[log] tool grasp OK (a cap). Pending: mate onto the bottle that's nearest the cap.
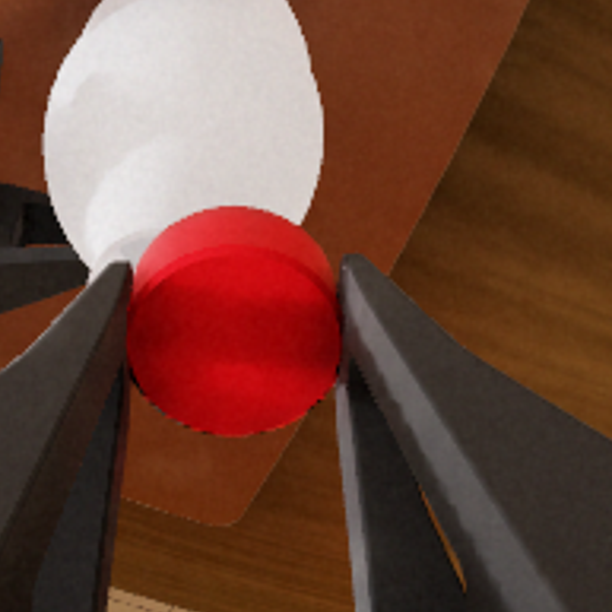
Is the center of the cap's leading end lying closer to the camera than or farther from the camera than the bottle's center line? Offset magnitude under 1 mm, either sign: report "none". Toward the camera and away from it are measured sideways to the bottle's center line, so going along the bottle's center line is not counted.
Closer
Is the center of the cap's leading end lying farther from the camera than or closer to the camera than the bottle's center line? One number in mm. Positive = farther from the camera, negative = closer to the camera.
-4.5
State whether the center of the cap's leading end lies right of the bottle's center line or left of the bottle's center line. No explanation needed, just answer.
Right
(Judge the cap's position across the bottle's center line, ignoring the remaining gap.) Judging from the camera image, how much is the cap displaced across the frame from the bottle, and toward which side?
11.2 mm toward the right
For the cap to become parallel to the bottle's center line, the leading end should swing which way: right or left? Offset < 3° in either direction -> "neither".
neither
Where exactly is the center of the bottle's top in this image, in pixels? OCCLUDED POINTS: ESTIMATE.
(161, 297)
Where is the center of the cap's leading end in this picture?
(233, 299)
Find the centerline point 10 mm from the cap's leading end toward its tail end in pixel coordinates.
(234, 331)
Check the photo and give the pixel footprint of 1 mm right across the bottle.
6.1
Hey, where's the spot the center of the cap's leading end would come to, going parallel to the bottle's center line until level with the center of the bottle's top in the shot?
(232, 276)
